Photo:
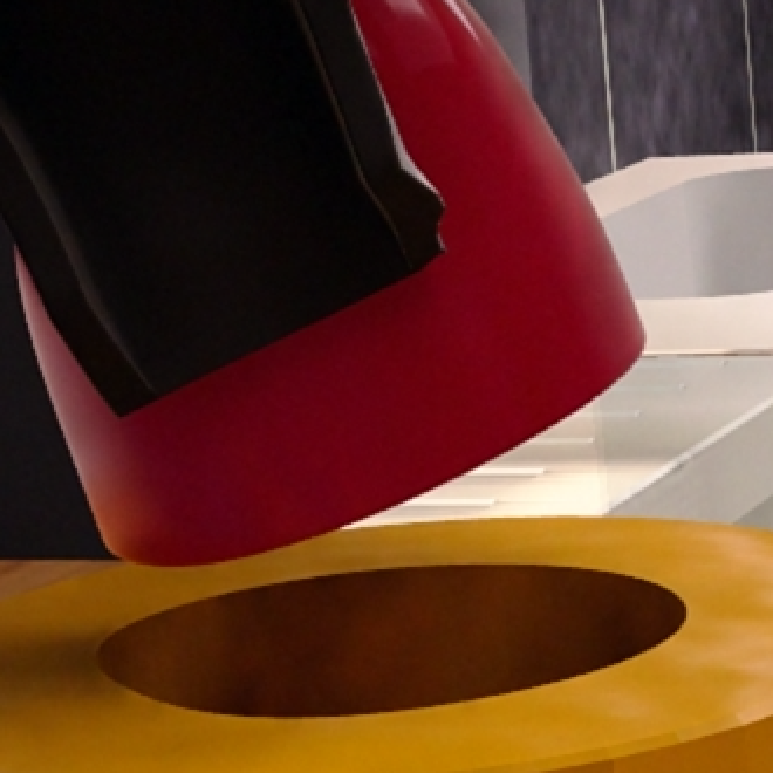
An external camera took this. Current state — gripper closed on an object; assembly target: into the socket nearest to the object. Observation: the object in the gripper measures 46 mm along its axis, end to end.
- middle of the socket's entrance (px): (384, 634)
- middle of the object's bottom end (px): (370, 447)
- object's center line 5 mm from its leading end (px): (343, 383)
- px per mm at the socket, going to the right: 13.9
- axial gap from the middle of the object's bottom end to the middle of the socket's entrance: 13.7 mm
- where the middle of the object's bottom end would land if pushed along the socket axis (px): (388, 633)
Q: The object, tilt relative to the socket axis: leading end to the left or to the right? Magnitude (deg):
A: 17° right
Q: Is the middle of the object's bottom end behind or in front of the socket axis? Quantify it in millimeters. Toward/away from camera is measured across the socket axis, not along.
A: 0.2 mm behind
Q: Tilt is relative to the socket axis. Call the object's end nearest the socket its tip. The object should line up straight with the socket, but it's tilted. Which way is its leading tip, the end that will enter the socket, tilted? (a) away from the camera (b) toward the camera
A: a
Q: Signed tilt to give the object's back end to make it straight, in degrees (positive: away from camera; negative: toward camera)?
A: +2°
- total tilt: 17°
